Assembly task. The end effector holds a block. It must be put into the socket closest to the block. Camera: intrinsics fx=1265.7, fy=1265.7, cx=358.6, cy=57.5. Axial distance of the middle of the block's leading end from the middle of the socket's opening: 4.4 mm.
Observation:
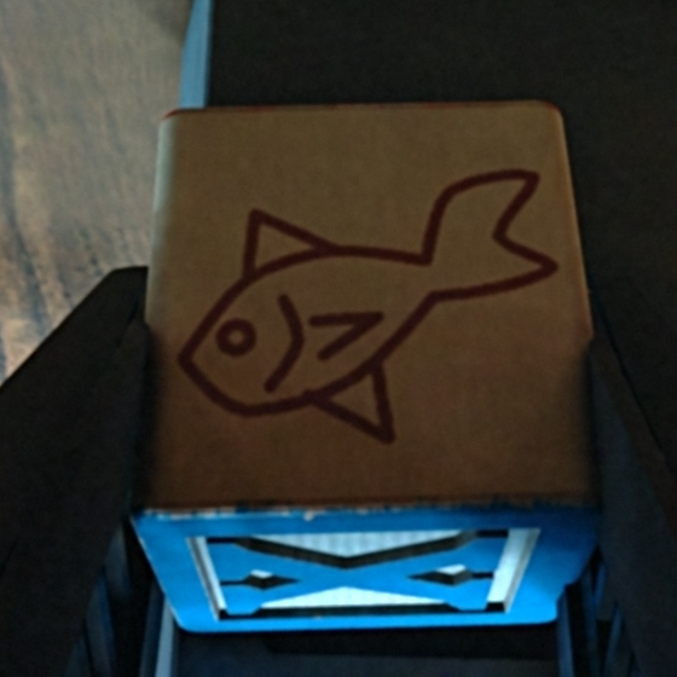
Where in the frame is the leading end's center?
[364, 441]

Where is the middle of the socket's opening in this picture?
[439, 466]

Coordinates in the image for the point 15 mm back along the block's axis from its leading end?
[365, 371]

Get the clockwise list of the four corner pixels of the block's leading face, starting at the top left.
[198, 285], [519, 278], [558, 624], [180, 635]

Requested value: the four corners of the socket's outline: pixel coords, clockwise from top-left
[270, 289], [581, 316], [627, 662], [263, 653]

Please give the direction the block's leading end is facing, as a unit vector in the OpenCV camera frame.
[0.00, 0.60, 0.80]

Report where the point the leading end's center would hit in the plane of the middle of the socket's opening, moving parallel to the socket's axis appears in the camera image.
[352, 458]

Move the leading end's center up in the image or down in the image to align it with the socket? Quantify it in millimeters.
0.1 mm down

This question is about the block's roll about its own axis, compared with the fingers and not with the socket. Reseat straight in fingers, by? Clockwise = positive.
+2°

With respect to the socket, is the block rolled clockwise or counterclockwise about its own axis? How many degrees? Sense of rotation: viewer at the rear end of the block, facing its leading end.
0°

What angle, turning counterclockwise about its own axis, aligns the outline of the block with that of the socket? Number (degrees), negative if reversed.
0

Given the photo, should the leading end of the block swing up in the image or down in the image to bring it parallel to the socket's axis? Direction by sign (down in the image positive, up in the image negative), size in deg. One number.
-1

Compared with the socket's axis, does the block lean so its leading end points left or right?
Right

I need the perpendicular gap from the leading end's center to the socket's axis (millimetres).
8.1
